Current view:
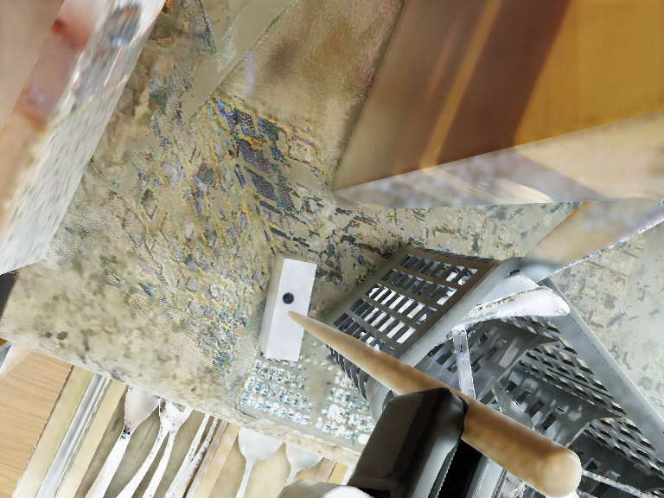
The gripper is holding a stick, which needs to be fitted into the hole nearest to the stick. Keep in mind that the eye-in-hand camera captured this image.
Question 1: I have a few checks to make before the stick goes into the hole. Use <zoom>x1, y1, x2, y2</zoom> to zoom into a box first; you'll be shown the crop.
<zoom>240, 260, 340, 360</zoom>
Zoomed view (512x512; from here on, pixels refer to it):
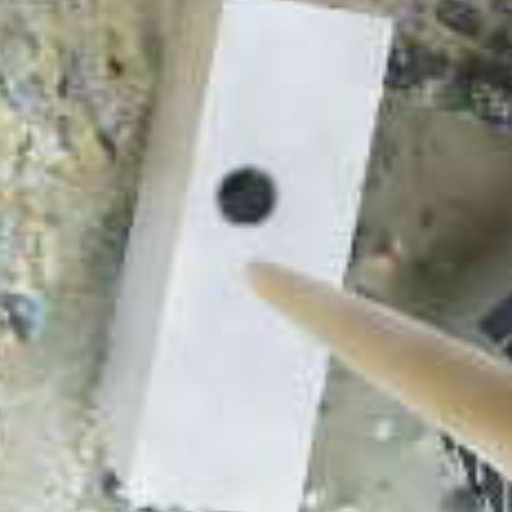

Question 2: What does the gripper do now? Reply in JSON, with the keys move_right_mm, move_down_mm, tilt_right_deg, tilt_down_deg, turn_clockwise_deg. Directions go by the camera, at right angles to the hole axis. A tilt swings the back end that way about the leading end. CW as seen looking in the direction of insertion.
{"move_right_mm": 2.7, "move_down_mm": -3.1, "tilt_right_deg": -2, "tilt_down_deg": 4, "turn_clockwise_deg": 0}
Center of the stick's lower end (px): [257, 273]
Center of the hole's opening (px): [246, 197]
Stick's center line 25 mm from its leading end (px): [305, 302]
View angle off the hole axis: 12 degrees

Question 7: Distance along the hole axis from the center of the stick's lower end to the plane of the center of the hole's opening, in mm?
Can't tell exactly from nearly end-on: roughly 0 to 34 mm. A side view would settle it.
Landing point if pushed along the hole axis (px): [222, 226]
